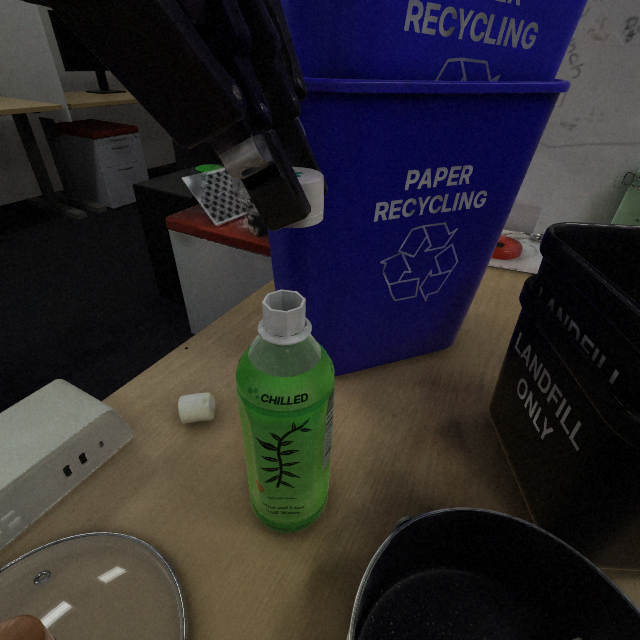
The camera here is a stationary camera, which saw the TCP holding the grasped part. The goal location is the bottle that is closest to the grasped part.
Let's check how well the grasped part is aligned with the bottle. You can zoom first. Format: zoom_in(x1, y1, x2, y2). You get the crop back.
zoom_in(210, 180, 380, 350)
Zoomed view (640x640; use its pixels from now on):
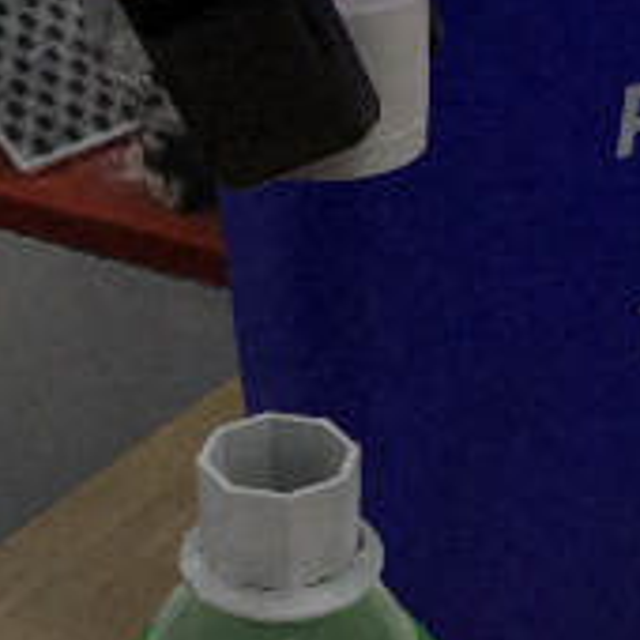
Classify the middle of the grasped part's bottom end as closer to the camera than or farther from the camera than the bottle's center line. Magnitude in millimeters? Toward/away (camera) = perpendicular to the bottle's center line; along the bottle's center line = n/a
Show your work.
Bottom at (313, 140), bottle at (278, 454)
Gap along the axis ≈ 49.2 mm
Pushed straight on, it lands at (316, 456)
Its miss has a component of 2.9 px closer to the camera
Scale that way ≈ 3.52 px/mm
Offset = 2.9 / 3.52 = 0.8 mm
=> Closer, 0.8 mm
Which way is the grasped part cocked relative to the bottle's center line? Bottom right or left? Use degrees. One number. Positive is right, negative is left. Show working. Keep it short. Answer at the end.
Bottom at (313, 140)
10 mm back along its center line: (311, 64)
If it were straight, that would be at (312, 64)
The difference has a component of 0.5 px left
At about 7.84 px/mm, that's 0.5 / 7.84 = 0.1 mm
Its top leans asin(0.1 / 10) = 1° that way, so its bottom points right
=> +1
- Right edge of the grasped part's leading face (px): (426, 140)
